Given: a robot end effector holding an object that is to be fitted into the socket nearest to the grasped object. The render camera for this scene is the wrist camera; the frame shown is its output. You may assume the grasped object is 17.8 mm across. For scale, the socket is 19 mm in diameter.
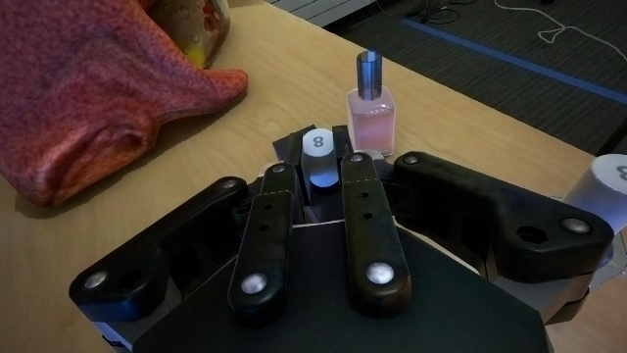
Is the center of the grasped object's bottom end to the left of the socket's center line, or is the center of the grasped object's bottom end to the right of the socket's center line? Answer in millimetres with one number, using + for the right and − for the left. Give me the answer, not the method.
-0.4
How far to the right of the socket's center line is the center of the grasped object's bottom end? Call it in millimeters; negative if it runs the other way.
-0.4
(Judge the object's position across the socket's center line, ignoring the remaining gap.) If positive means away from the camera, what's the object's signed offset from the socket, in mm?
+3.4 mm
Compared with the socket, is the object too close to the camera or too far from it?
Too far
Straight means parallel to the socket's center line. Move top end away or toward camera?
away
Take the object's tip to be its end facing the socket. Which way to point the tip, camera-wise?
Toward the camera.
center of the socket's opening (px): (327, 181)
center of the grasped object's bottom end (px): (324, 173)
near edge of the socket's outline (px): (330, 195)
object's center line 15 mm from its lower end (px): (321, 157)
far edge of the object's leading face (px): (322, 159)
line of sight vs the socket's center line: 40°
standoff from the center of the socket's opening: 3.5 mm
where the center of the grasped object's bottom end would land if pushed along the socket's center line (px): (325, 177)
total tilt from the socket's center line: 9°
